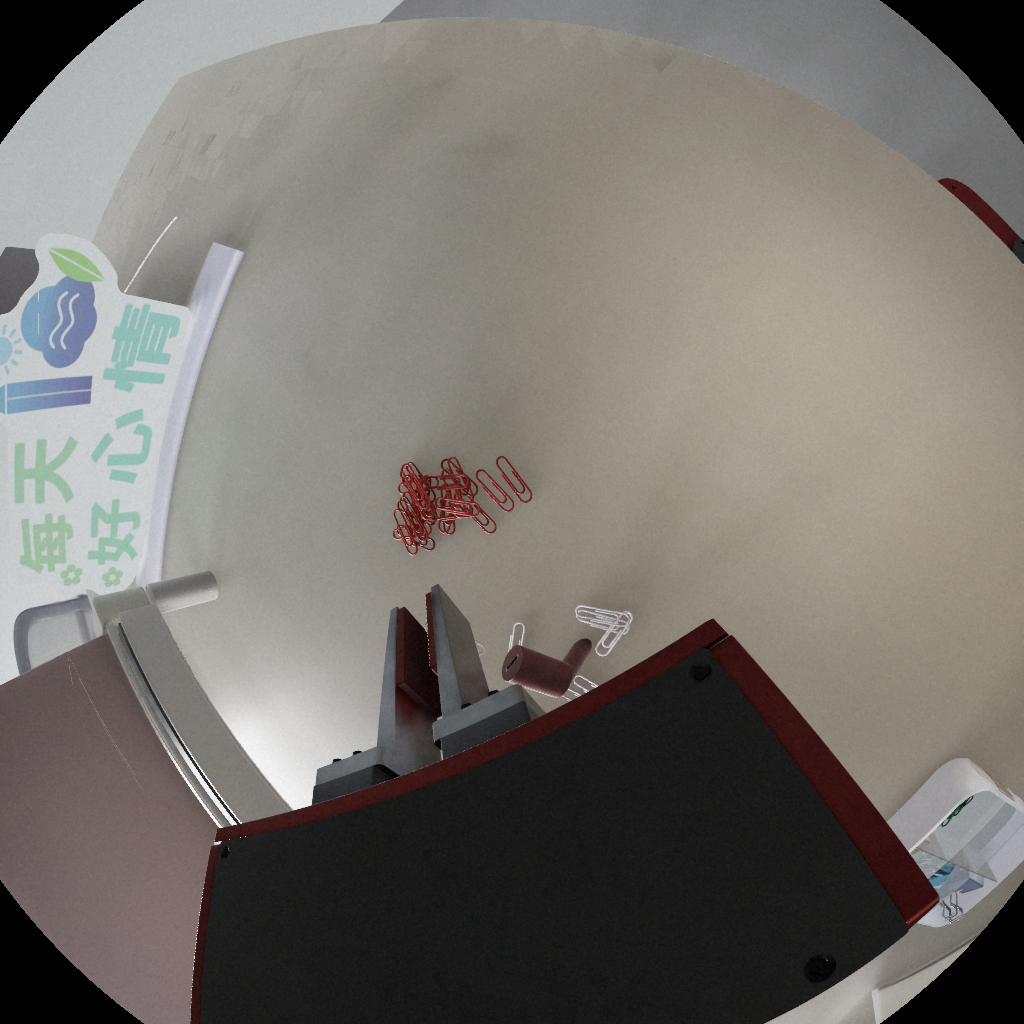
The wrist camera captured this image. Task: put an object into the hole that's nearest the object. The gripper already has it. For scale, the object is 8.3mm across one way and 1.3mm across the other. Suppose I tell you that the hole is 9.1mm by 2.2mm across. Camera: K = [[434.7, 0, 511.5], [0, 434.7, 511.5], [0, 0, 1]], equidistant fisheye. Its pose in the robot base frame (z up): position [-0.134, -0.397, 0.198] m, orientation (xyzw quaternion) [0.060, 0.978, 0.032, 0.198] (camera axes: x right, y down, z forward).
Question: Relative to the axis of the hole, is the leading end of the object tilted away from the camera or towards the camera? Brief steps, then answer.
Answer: If it were straight, the object would be seen about 68° from end-on
It's seen about 62° from end-on
Its tail end leans 68 - 62 = 6° towards the camera, so its leading end points away from the camera
=> Away
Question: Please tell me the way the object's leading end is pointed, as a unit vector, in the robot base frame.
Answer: [-0.50, 0.62, -0.60]
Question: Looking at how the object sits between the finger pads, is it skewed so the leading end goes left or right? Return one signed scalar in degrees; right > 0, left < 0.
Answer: +23
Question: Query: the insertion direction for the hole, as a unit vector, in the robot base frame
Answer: [-0.61, 0.56, -0.56]
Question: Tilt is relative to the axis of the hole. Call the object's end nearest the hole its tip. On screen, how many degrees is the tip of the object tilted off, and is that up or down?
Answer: 3°, down
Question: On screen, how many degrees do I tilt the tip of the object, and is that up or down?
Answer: 3°, up
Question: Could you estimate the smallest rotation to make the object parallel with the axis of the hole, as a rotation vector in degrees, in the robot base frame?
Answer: [-1, 5, 5]
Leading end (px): x=483, y=653
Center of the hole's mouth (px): x=512, y=662
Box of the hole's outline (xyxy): [506, 655, 517, 670]
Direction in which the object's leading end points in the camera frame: [0.77, 0.51, 0.38]
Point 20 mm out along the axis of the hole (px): x=472, y=648
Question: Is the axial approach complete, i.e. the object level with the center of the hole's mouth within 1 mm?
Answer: No
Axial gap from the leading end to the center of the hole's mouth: 14.3 mm
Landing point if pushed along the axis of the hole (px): x=511, y=663
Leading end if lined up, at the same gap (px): x=484, y=652
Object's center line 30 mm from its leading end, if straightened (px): x=421, y=627
